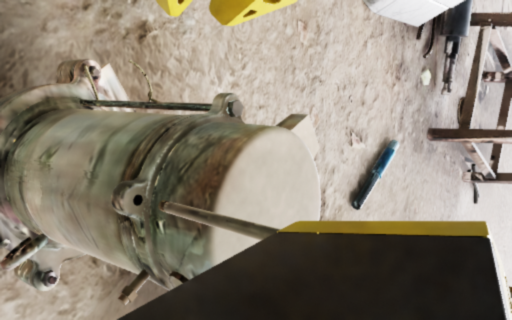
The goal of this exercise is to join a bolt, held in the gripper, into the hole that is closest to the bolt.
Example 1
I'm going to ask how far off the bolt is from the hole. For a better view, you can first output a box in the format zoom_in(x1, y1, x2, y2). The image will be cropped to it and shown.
zoom_in(110, 140, 230, 260)
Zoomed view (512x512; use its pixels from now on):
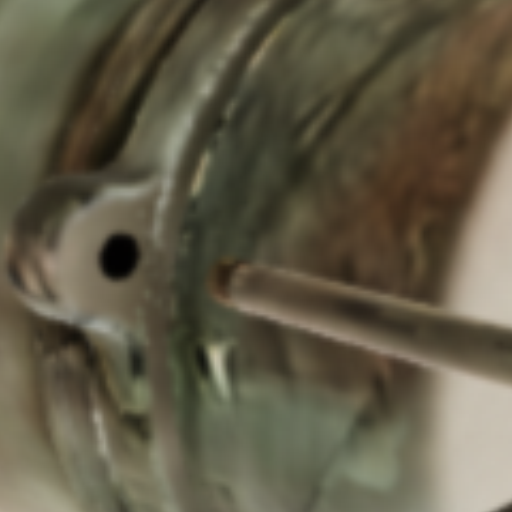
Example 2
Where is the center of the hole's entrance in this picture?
(119, 256)
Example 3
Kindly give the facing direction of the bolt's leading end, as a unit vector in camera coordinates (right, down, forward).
[-0.53, -0.02, 0.85]
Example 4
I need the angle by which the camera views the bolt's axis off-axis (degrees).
22 deg
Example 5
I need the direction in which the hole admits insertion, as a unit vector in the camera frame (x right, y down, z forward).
[-0.77, -0.09, 0.63]
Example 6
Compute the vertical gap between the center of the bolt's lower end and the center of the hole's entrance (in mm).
21.9 mm
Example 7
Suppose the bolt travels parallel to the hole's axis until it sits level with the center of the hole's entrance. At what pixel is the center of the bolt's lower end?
(108, 252)
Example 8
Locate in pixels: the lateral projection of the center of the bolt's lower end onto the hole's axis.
(236, 284)
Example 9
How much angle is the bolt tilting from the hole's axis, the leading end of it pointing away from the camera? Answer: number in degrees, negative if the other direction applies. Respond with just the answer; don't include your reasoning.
19
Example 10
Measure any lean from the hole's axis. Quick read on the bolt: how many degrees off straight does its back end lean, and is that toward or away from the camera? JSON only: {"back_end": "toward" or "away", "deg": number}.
{"back_end": "toward", "deg": 19}
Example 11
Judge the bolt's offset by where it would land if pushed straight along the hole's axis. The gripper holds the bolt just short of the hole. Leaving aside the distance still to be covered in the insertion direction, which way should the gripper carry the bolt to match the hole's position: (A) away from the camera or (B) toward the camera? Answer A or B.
A
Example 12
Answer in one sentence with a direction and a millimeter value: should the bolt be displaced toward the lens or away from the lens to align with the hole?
It should be displaced 1.7 mm away from the lens.
